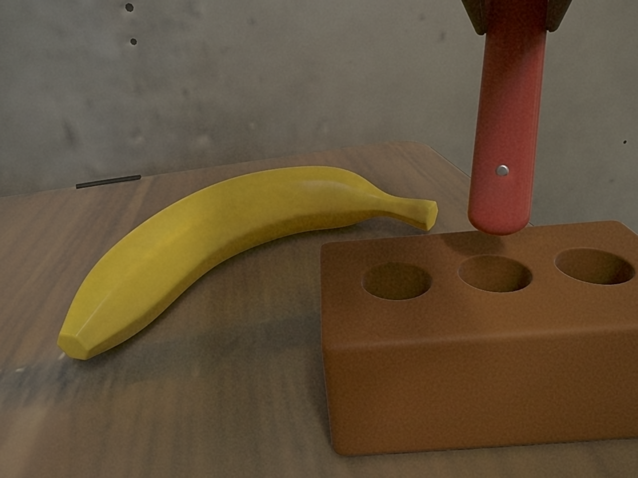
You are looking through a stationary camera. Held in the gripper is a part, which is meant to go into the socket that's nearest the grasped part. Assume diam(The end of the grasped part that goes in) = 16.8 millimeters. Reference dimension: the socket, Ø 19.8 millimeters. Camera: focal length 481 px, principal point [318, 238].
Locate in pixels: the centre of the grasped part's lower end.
[496, 234]

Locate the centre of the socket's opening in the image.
[494, 272]

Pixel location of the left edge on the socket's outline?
[457, 268]

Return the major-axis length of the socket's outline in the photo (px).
74 px

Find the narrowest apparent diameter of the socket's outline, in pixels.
36 px

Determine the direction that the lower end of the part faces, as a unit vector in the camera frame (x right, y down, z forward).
[-0.03, 0.98, 0.17]

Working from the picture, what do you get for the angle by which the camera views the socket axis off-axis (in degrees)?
58°

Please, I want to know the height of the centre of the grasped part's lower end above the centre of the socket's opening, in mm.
9.7 mm

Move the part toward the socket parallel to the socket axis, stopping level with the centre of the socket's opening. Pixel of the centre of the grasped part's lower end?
[493, 264]

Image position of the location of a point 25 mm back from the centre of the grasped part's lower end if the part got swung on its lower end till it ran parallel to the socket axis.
[503, 149]

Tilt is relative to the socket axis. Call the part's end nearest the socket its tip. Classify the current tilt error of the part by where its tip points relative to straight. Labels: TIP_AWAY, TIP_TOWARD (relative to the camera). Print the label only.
TIP_TOWARD

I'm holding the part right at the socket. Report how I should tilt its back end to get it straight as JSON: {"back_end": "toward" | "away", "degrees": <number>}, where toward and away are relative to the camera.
{"back_end": "toward", "degrees": 19}

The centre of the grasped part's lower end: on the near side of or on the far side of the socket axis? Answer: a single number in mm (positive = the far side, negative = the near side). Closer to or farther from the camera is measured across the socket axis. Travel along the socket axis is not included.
+4.7

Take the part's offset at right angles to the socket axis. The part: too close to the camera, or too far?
Too far

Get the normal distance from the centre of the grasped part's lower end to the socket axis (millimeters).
4.7 mm
